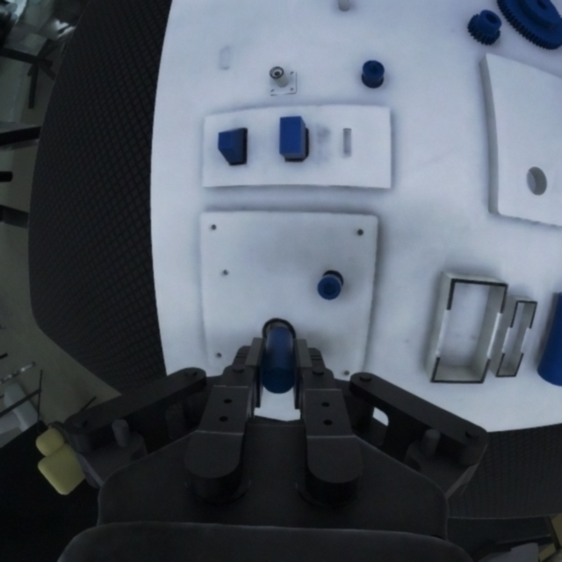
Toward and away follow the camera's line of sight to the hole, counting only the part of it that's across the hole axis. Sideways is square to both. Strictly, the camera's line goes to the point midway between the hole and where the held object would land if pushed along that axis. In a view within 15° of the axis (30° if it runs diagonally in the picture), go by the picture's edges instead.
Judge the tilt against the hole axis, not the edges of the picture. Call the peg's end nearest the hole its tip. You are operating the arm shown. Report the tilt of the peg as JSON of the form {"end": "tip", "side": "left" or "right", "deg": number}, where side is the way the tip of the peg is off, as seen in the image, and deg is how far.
{"end": "tip", "side": "left", "deg": 12}

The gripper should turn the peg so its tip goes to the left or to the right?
So the tip goes to the right.

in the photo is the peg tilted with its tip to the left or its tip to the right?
left

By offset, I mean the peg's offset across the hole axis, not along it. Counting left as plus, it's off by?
-1.8 mm

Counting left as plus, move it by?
1.8 mm

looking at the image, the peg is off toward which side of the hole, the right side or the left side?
the right side
